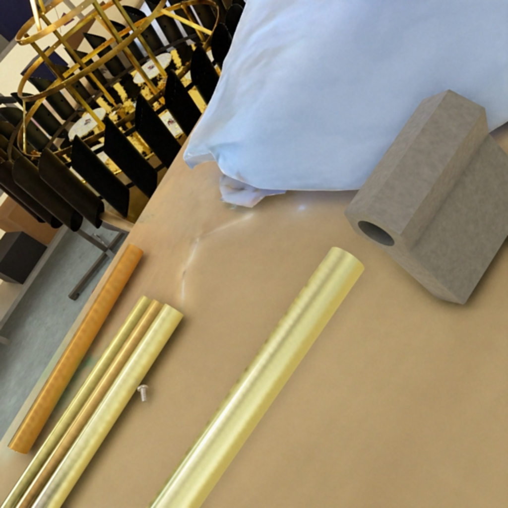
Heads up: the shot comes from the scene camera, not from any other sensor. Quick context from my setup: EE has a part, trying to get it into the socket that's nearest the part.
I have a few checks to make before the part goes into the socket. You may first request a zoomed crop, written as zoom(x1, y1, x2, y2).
zoom(190, 130, 460, 400)
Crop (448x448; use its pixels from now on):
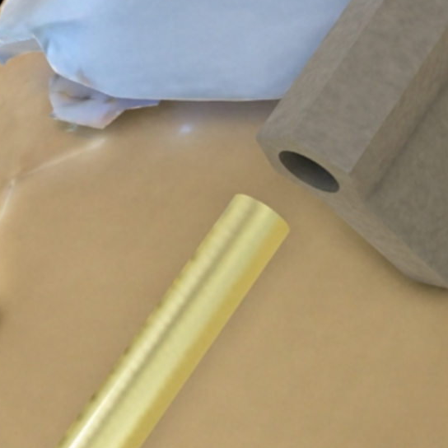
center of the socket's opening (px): (308, 171)
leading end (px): (261, 213)
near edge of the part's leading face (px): (266, 205)
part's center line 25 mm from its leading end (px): (190, 315)
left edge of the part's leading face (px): (235, 195)
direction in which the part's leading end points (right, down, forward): [0.59, -0.79, 0.17]
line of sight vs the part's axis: 74°
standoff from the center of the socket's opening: 14.1 mm
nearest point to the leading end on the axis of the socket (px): (271, 226)
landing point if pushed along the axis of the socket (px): (300, 157)
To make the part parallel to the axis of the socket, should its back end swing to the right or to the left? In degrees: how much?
1° right
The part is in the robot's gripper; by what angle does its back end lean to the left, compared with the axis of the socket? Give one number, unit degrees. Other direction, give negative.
1
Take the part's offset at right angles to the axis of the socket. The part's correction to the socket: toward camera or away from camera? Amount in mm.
Away from camera, 4.5 mm.
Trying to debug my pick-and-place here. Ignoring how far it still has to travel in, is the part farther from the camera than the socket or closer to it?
Closer
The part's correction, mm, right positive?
3.0 mm
